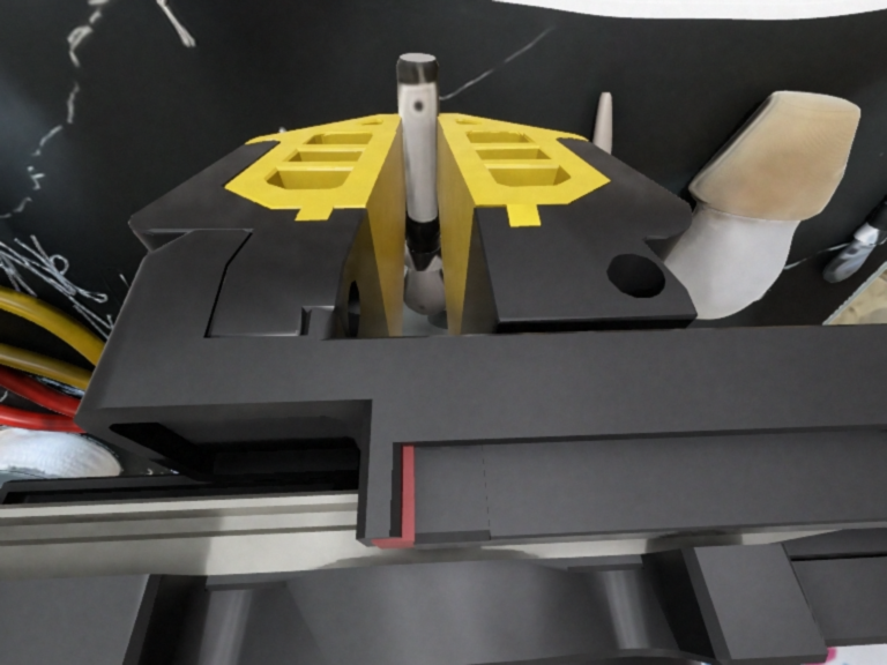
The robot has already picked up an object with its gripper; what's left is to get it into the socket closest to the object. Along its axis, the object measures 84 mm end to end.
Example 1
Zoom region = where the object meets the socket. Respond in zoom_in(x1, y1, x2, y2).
zoom_in(320, 160, 540, 380)
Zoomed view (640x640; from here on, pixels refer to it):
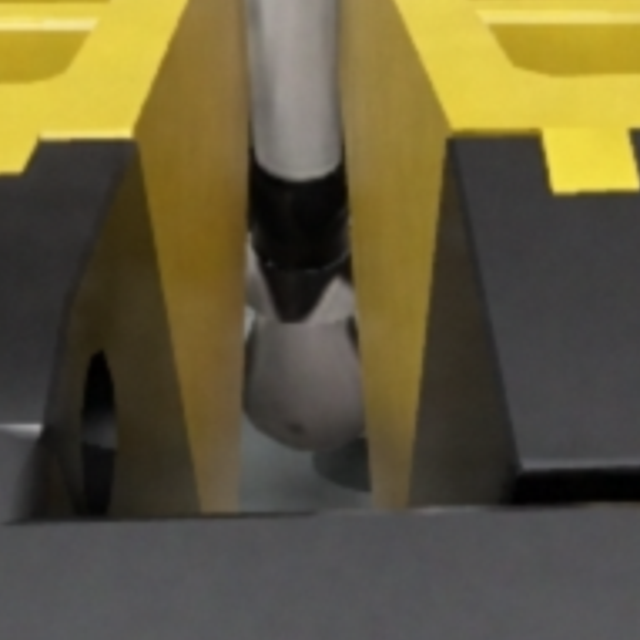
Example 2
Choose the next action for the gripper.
Shift the object 9.4 mm right and 2.6 mm to the far side. Then guide it straight in.
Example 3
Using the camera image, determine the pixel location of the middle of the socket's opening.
(381, 464)
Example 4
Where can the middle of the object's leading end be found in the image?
(309, 441)
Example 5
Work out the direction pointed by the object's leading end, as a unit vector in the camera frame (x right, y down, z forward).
[-0.02, 0.56, 0.83]
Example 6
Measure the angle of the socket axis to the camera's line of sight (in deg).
37 degrees
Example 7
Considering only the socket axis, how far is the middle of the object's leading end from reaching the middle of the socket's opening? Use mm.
7.9 mm
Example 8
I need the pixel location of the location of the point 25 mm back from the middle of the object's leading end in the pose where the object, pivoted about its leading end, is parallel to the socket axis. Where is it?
(308, 299)
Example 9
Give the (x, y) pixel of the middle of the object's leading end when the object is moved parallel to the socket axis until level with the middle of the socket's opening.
(310, 478)
